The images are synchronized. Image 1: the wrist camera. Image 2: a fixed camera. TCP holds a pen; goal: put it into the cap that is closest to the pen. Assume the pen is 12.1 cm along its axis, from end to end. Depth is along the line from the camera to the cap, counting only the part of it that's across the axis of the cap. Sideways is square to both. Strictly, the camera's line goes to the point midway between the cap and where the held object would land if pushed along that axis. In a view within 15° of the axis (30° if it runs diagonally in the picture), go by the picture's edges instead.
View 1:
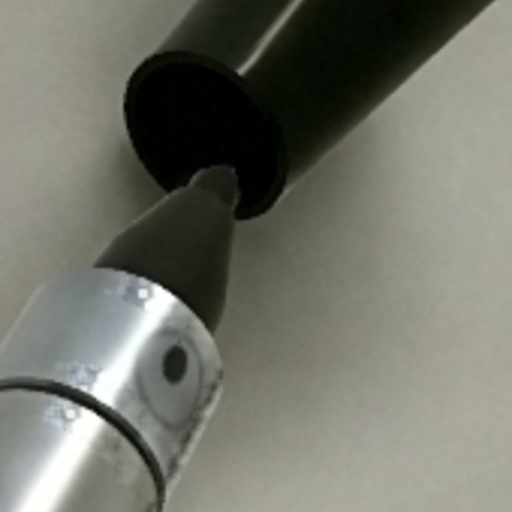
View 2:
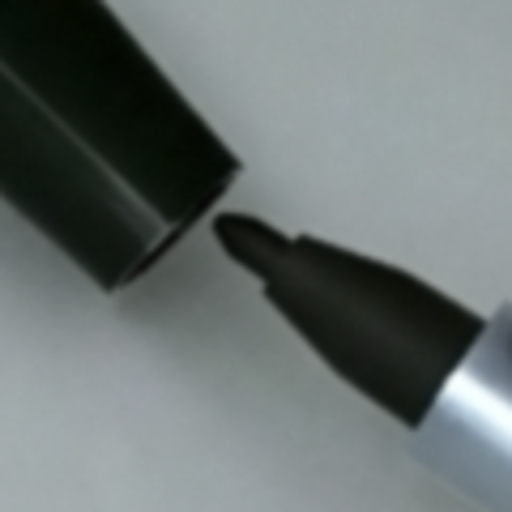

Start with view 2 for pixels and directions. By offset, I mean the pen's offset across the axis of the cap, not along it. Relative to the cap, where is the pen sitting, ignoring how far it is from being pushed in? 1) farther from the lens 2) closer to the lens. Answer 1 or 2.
1
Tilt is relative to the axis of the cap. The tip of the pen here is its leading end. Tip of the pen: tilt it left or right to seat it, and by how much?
Right by 12.1°
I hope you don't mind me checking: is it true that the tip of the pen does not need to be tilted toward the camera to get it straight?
No
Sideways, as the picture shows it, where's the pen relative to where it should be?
Too far right
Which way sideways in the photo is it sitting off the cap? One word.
right
